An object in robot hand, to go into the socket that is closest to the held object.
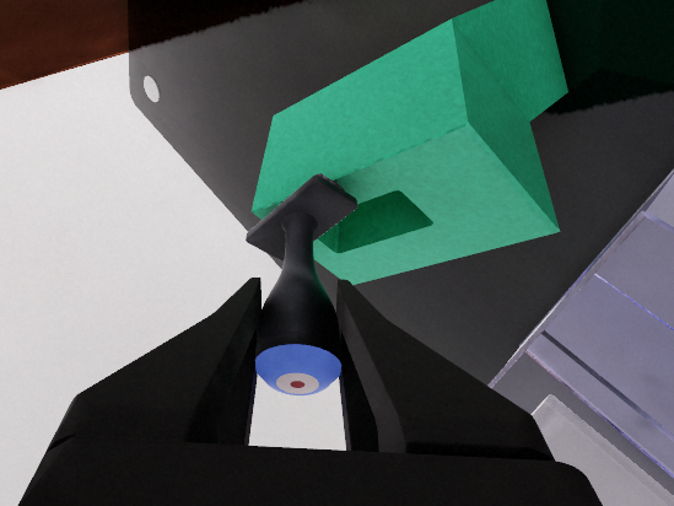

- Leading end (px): (299, 205)
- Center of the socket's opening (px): (365, 224)
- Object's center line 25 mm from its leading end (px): (299, 266)
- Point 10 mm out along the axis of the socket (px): (364, 249)
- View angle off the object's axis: 47°
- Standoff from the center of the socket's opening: 3.9 mm
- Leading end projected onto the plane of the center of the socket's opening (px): (301, 196)
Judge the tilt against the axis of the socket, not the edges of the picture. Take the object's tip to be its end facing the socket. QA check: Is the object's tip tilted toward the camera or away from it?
The tip is tilted 8° away from the camera.
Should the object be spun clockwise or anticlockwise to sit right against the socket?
clockwise
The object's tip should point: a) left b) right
b
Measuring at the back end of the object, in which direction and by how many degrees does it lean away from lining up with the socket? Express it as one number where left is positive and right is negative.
-6°
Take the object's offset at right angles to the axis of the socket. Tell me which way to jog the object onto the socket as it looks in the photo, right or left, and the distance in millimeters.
Right, 23.4 millimeters
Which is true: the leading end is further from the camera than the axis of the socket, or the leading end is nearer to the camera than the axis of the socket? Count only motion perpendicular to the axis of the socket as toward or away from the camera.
Nearer
